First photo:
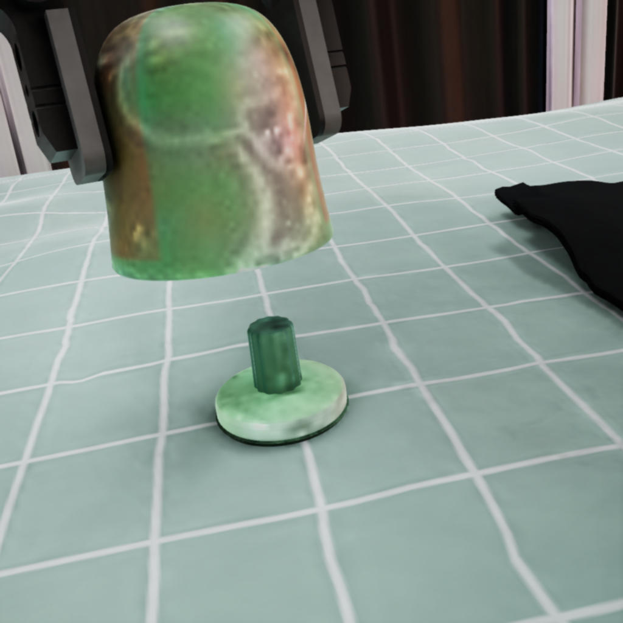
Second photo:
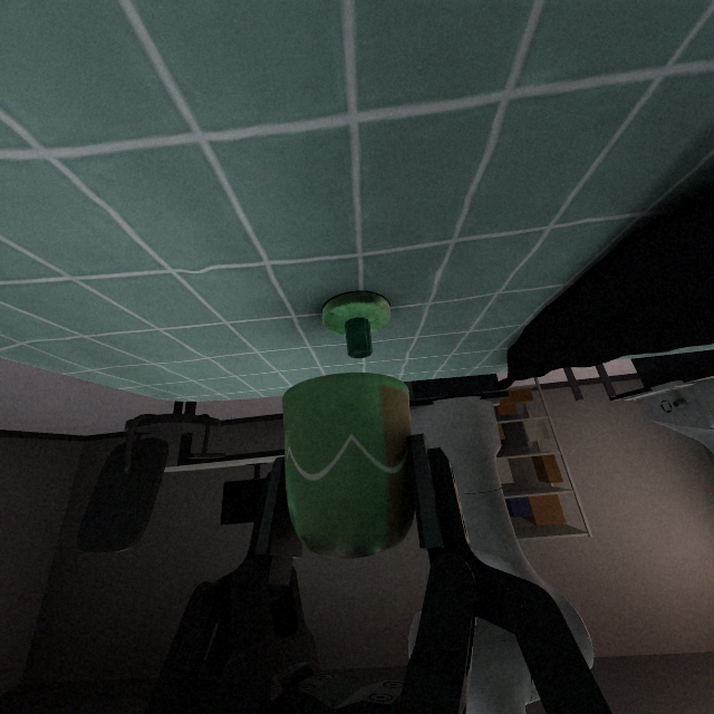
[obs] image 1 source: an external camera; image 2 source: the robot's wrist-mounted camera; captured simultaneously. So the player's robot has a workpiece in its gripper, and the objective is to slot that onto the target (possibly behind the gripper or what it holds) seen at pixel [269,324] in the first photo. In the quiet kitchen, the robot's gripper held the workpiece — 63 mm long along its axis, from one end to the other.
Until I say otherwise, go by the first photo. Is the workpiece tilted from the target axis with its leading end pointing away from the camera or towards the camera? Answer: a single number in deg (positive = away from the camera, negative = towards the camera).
-5.8
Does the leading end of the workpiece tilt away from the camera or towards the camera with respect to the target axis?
Towards
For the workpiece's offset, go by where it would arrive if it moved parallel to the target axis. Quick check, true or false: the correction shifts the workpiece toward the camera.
True
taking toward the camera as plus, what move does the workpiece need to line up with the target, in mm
+3.3 mm
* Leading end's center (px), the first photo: (224, 250)
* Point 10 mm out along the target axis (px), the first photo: (264, 291)
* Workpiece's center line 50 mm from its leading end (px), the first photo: (193, 59)
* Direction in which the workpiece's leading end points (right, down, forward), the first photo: [0.13, 0.95, 0.30]
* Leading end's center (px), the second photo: (346, 397)
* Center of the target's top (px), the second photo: (360, 355)
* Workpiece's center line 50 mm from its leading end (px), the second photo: (354, 515)
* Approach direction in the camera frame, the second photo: [-0.09, -0.93, 0.36]
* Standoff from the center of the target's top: 22.5 mm
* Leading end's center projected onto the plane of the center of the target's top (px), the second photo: (342, 354)
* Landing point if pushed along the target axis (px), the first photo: (236, 324)
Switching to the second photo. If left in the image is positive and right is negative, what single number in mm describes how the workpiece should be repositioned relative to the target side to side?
-9.1 mm
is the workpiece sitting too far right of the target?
no
